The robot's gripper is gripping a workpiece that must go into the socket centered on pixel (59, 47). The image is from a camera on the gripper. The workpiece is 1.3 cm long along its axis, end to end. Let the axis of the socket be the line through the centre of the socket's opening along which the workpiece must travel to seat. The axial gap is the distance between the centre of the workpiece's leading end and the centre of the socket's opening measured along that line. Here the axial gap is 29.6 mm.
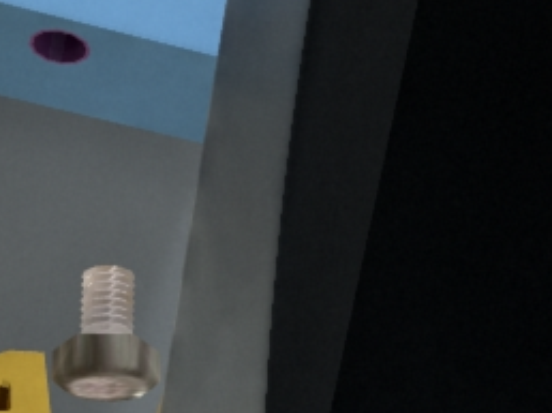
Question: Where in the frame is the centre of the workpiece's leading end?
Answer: [108, 277]
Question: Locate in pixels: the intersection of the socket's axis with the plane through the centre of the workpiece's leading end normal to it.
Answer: [19, 266]
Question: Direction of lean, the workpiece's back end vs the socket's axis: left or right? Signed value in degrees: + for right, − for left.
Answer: 6
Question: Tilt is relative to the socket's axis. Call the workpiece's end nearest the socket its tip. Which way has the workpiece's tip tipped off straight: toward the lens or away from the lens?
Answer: Away from the lens, by 5°.
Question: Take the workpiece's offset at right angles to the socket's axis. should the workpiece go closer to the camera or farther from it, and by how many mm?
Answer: farther from the camera, 1 mm
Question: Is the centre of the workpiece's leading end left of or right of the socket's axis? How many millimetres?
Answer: 10 mm right
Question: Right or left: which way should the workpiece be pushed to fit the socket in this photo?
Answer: It should be pushed to the left.
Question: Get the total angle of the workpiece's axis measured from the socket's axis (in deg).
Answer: 8
